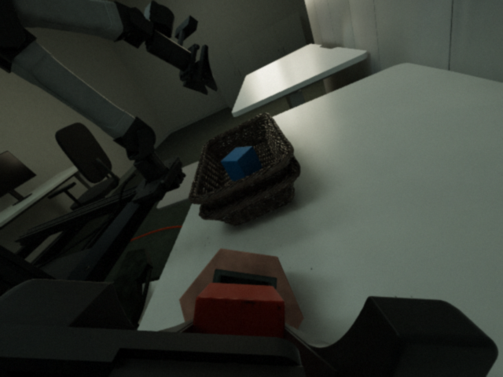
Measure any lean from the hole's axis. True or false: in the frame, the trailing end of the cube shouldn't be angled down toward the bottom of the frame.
True
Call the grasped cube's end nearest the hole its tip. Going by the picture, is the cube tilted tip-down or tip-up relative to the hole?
tip-up
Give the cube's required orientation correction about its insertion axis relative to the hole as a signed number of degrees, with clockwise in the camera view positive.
5°
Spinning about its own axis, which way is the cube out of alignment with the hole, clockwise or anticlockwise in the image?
It's out anticlockwise.
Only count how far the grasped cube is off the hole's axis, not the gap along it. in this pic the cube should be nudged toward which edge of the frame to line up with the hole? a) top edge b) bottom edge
a
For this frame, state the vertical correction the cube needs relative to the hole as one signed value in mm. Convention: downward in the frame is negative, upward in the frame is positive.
+2.3 mm
